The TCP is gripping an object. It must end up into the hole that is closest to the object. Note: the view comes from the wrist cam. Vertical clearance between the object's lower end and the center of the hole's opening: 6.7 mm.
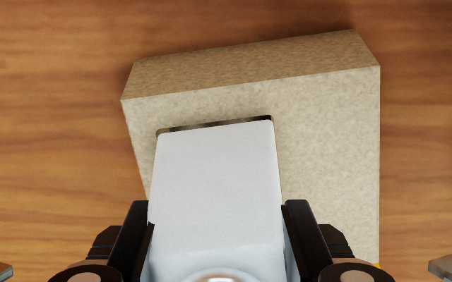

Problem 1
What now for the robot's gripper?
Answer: Swing the object's back end 7 deg away from the camera, pivoting on its leading end. Shift the object 2.4 mm away from the camera. Then push it straight in.
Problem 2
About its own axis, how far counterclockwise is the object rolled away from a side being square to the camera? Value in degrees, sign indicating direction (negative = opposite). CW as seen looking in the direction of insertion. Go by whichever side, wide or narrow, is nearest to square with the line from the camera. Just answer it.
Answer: 9
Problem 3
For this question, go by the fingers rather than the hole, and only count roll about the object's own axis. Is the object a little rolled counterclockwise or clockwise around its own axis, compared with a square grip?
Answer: counterclockwise
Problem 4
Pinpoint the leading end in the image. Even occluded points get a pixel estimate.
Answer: (222, 176)
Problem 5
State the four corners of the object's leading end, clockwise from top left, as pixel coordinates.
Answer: (157, 132), (272, 117), (283, 217), (177, 230)
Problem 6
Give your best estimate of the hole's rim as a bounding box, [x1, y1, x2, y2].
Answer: [154, 113, 283, 222]
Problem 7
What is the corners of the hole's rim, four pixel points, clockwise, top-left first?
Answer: (154, 129), (273, 113), (283, 209), (176, 222)
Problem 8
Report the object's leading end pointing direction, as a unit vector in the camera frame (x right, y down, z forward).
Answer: [0.00, -0.39, 0.92]
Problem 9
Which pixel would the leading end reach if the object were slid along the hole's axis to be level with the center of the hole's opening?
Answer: (222, 165)
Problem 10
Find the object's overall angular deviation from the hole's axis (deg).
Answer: 7 deg
